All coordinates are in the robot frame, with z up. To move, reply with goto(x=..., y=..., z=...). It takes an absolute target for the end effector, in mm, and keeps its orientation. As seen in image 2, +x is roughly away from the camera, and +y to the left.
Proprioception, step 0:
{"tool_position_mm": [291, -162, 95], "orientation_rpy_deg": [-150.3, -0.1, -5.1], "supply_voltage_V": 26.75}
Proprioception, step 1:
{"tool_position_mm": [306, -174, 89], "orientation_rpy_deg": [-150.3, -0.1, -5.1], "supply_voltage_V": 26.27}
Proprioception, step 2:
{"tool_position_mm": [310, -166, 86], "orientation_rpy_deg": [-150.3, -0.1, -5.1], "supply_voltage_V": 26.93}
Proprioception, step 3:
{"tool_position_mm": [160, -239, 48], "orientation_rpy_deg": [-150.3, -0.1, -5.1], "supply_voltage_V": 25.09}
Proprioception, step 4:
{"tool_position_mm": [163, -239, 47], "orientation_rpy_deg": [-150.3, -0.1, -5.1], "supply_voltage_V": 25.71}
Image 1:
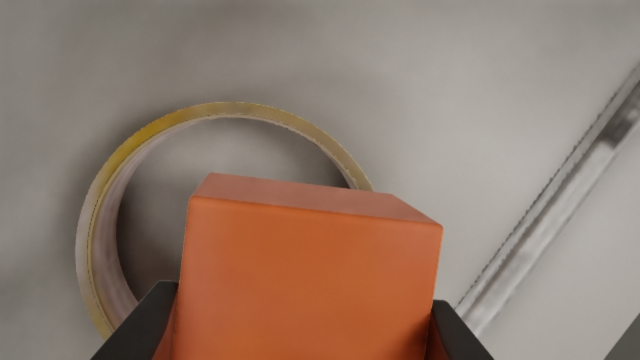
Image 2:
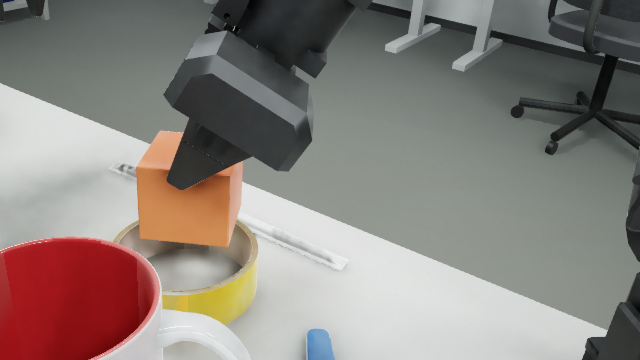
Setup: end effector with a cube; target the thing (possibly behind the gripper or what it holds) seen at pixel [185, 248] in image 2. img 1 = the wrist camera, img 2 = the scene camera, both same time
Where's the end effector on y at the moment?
-239

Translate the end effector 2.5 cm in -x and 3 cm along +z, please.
goto(x=138, y=-239, z=77)

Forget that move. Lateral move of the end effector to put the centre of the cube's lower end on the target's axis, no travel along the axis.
goto(x=148, y=-236, z=47)
